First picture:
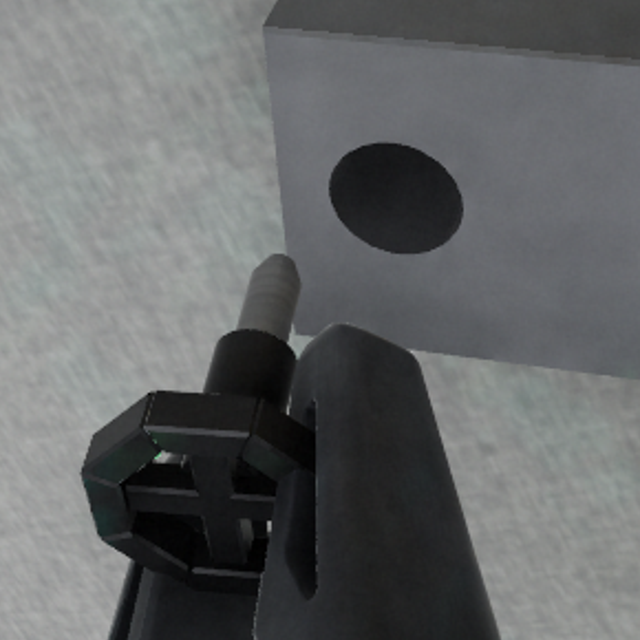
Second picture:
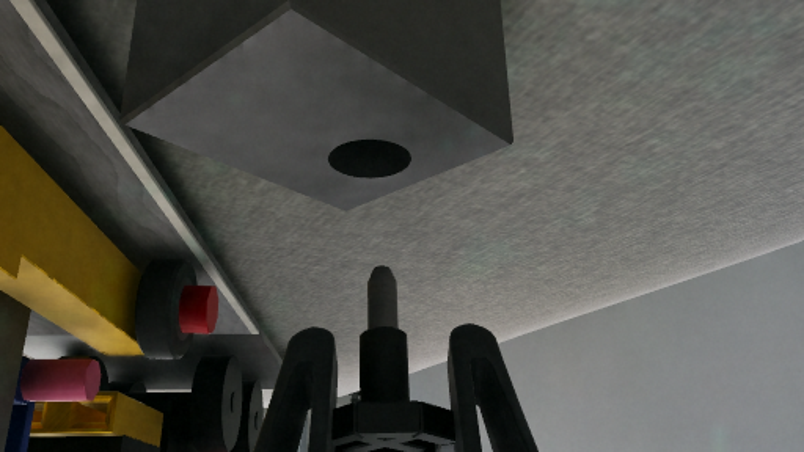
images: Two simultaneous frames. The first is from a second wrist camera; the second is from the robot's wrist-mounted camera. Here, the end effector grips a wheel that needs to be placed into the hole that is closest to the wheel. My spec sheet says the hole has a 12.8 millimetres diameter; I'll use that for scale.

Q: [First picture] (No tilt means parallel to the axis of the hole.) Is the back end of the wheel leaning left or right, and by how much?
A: Right, 7.6°

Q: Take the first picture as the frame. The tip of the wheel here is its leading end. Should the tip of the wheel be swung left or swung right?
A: It should be swung right.

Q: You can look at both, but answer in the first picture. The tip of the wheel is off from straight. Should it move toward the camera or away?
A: away

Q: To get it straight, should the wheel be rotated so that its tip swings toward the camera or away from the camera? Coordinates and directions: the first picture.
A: Away from the camera

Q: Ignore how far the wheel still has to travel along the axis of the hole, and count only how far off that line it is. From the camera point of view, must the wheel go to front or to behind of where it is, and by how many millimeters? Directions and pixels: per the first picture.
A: To behind, 0.9 mm

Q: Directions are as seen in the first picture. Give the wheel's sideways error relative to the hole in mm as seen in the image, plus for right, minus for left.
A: -7.1 mm
